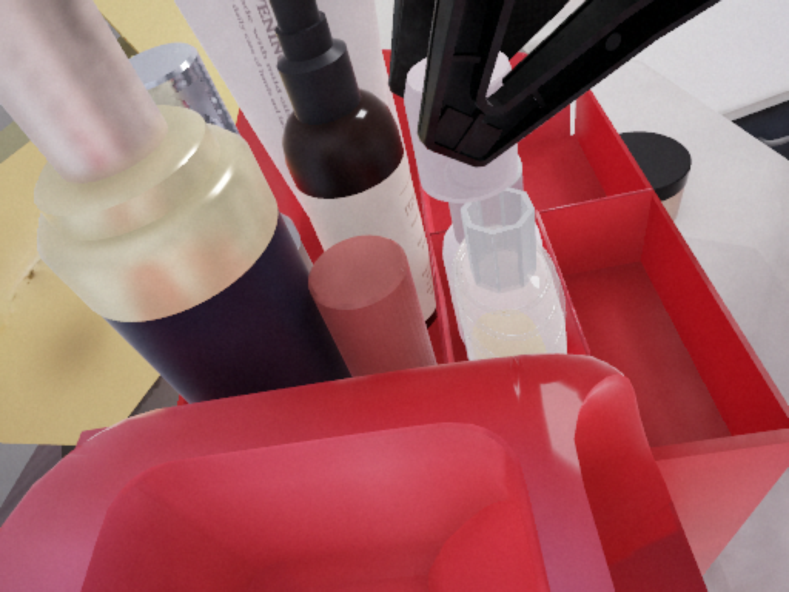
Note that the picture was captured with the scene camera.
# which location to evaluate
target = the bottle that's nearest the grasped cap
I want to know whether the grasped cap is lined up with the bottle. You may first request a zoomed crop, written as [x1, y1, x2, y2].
[380, 80, 580, 280]
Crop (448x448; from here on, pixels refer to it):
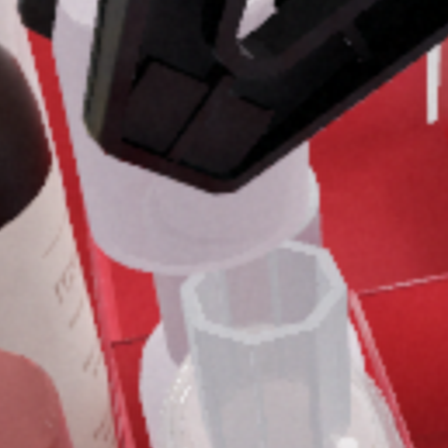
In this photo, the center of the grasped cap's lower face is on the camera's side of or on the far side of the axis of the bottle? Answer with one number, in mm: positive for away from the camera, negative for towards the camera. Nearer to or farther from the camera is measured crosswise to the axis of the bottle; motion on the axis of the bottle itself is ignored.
1.7
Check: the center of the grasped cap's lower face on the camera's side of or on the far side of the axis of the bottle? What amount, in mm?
1.7 mm to the far side
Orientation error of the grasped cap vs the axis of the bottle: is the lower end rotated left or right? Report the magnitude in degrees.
1 degree left
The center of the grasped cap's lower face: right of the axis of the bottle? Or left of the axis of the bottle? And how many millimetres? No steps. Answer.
5.3 mm left
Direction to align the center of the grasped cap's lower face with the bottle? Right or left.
Right
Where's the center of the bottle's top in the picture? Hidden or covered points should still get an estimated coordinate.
(261, 287)
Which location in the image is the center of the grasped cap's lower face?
(197, 208)
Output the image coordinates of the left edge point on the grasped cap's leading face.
(89, 222)
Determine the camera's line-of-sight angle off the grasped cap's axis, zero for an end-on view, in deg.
56
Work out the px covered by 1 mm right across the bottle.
10.1
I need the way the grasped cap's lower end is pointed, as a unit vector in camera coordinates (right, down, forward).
[0.19, 0.68, 0.71]
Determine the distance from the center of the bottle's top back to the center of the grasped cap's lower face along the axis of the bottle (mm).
9.7
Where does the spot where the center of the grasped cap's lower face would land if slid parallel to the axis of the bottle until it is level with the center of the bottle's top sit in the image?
(208, 284)
